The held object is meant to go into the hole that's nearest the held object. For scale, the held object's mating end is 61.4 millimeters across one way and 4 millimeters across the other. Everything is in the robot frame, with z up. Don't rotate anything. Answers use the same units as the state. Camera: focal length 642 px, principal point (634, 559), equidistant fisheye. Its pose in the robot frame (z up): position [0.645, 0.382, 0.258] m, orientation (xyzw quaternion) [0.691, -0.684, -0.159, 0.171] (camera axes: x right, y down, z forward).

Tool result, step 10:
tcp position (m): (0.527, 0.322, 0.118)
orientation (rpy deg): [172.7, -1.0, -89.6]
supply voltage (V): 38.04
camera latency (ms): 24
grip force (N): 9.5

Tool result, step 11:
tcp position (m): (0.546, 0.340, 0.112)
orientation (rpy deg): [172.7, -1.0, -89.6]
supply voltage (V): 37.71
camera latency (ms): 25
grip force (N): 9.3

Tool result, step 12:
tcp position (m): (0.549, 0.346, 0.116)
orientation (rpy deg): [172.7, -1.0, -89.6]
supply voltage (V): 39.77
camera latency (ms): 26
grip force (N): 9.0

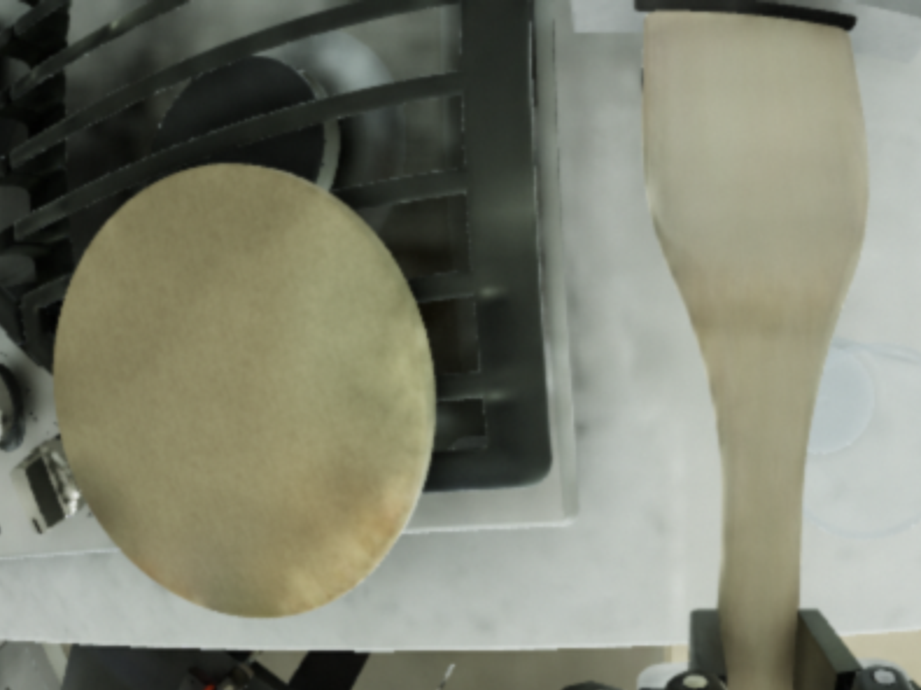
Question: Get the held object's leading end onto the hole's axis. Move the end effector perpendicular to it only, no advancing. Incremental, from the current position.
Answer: (0.000, 0.000, 0.000)

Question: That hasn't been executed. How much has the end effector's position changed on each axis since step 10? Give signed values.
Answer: (0.022, 0.024, -0.002)

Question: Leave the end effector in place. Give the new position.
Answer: (0.549, 0.346, 0.116)
